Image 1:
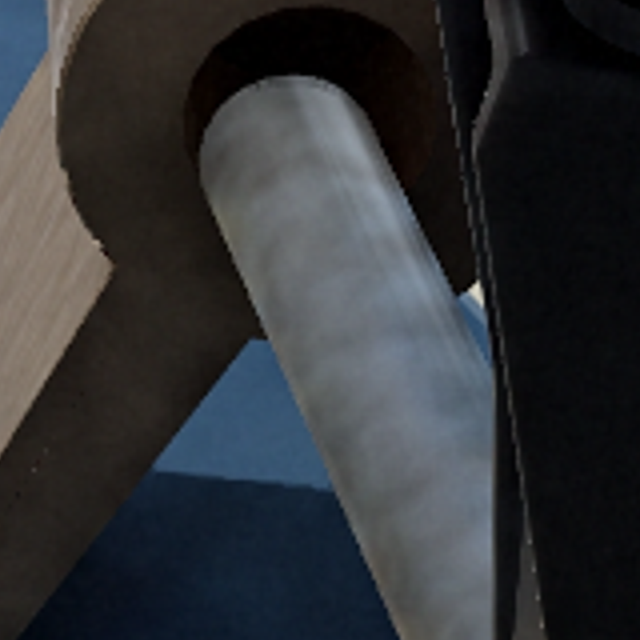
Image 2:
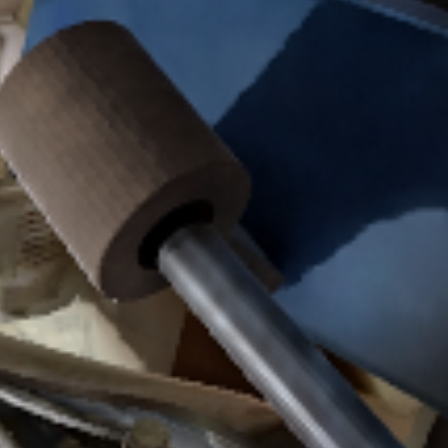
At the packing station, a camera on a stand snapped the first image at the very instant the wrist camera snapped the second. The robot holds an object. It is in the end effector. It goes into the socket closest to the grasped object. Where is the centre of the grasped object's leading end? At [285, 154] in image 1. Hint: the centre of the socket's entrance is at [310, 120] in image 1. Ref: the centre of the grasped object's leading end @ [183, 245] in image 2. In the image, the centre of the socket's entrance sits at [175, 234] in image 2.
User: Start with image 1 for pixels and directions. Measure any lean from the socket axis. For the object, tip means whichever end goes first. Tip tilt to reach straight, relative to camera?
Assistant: 5° toward the camera.
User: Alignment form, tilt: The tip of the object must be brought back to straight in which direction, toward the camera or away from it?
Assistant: The tip must be brought back 5° toward the camera.
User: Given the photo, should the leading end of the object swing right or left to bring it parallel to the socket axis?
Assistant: right
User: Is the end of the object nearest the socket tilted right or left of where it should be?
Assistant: left
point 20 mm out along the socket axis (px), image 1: [323, 240]
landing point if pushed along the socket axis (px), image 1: [284, 144]
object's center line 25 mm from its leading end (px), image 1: [340, 273]
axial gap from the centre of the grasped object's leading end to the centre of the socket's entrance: 1.7 mm
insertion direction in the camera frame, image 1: [-0.02, -0.45, 0.89]
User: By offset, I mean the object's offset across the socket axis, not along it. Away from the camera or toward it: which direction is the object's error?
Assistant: Away from the camera.
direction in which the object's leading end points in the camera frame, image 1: [-0.13, -0.35, 0.93]
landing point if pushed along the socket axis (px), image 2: [179, 239]
